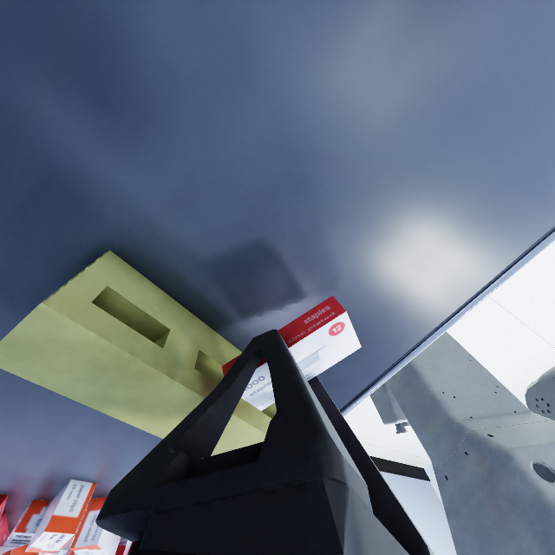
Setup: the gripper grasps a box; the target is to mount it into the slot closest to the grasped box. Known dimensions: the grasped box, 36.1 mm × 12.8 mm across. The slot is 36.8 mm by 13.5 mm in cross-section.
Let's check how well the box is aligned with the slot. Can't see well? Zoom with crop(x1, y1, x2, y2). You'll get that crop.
crop(180, 270, 420, 510)
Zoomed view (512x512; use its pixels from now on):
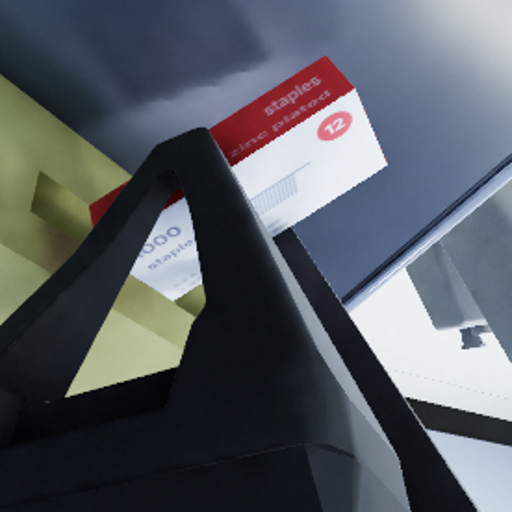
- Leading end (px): x=132, y=256
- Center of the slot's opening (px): x=85, y=223
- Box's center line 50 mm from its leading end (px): x=299, y=149
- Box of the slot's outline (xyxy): [29, 170, 130, 275]
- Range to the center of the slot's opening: 15.4 cm
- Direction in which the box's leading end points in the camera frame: [-0.84, 0.54, 0.00]
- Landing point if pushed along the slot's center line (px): x=96, y=277
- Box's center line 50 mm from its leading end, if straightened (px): x=297, y=154

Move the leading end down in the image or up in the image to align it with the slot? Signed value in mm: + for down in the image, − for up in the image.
-13.3

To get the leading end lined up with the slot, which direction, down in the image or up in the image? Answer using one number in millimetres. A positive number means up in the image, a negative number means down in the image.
13.3

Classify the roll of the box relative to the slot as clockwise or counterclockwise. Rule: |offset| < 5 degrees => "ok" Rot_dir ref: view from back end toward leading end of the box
Counterclockwise

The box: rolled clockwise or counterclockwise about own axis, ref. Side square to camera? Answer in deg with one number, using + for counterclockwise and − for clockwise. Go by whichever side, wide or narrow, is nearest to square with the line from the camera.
-33

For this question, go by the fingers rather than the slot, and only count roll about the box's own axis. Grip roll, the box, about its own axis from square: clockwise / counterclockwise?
Counterclockwise

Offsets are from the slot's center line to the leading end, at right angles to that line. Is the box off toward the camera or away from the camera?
toward the camera

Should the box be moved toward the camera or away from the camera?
away from the camera

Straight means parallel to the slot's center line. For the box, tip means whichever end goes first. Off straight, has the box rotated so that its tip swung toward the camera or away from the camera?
Toward the camera

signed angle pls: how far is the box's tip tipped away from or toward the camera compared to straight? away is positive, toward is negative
-13°
